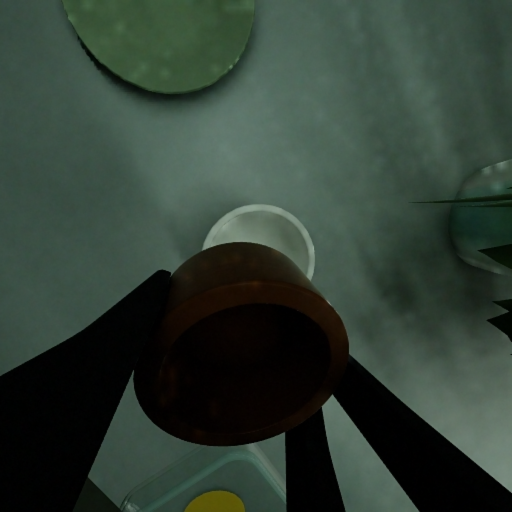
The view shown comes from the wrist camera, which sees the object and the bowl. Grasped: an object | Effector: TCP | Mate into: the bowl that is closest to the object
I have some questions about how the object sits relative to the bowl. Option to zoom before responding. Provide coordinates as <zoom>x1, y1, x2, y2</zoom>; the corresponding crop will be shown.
<zoom>130, 150, 400, 420</zoom>
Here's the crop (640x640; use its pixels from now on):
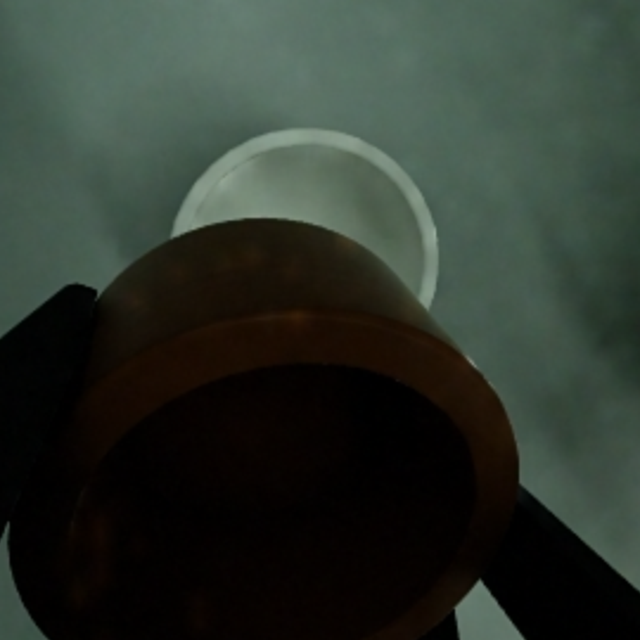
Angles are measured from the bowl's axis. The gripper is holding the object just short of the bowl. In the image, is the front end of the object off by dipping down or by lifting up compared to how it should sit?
up
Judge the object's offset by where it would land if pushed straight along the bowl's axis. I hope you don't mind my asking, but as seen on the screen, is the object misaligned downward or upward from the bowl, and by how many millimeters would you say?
Upward, 6 mm
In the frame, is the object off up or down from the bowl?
up
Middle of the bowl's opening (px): (307, 268)
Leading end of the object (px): (256, 379)
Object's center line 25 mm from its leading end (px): (283, 531)
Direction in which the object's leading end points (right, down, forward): [-0.18, -0.36, 0.91]
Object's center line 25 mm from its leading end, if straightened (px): (271, 483)
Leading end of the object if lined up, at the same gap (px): (423, 408)
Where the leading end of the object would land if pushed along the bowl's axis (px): (237, 254)
